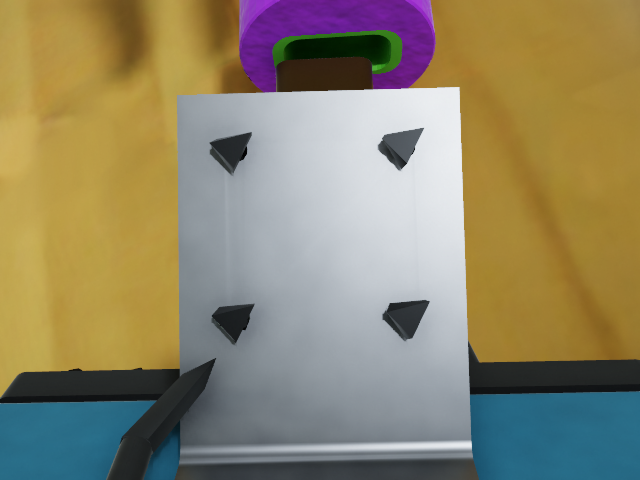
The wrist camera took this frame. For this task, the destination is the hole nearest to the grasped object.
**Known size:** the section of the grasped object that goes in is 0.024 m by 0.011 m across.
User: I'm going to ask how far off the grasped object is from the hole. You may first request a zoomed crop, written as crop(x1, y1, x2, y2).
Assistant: crop(220, 0, 440, 220)
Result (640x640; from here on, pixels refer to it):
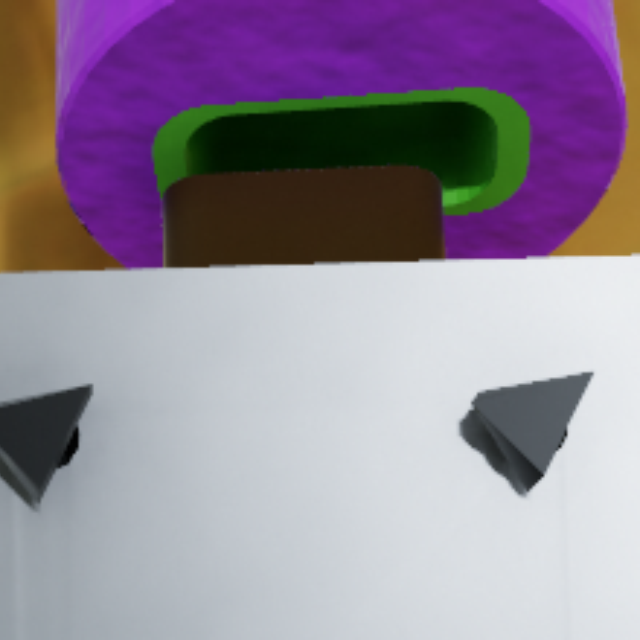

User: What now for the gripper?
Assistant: Tilt the grasped object's tail end 8° towards the camera, pivoting on its leading end. Shift the grasped object 3.6 mm right and 1.1 mm towards the camera. Then guide it straight in.

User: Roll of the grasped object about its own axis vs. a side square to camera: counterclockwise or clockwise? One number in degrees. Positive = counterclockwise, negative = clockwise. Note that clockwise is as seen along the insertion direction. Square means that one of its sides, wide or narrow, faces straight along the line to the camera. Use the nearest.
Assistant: 1

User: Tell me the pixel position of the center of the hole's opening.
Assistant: (341, 161)

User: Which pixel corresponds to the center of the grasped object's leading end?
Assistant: (302, 202)

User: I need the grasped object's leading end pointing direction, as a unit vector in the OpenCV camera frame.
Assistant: [-0.02, -0.95, 0.30]

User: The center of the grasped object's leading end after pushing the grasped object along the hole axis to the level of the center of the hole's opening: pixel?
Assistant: (301, 172)
